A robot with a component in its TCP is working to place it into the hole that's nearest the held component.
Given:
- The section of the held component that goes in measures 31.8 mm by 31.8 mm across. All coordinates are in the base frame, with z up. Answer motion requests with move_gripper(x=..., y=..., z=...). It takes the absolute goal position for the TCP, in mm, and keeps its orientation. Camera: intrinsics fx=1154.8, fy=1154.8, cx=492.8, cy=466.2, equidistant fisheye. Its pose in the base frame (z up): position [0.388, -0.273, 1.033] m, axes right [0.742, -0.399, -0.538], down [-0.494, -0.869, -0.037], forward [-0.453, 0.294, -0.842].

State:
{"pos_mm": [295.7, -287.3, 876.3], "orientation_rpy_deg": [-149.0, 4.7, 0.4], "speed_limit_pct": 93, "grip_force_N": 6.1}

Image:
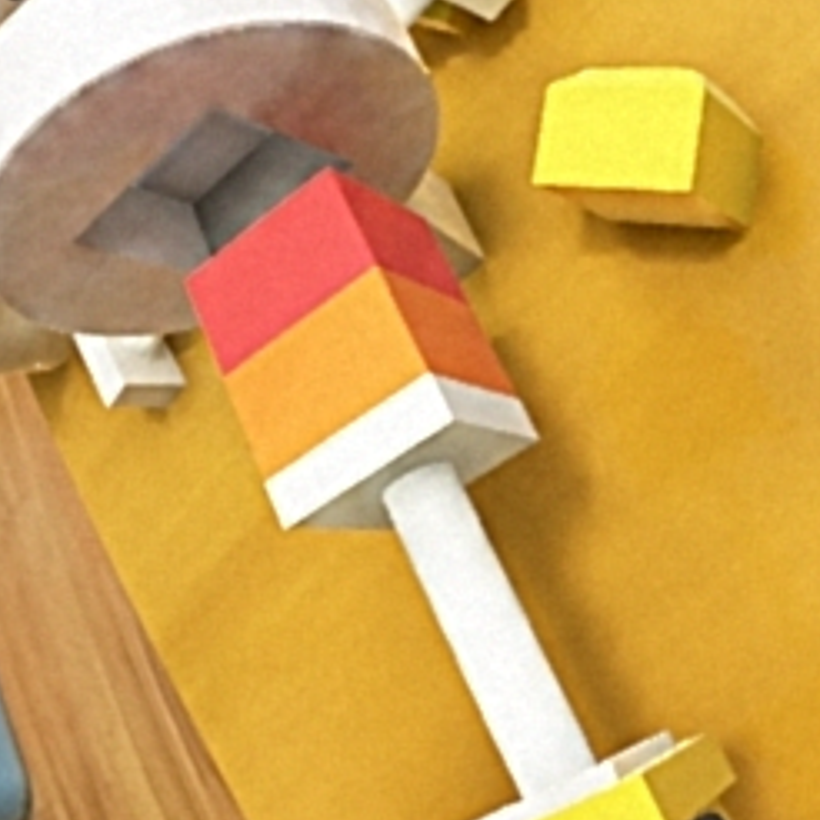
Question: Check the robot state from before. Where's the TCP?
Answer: [295.7, -287.3, 876.3]
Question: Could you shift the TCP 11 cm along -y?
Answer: move_gripper(x=295.7, y=-397.3, z=876.3)
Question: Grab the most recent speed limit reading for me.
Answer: 93%
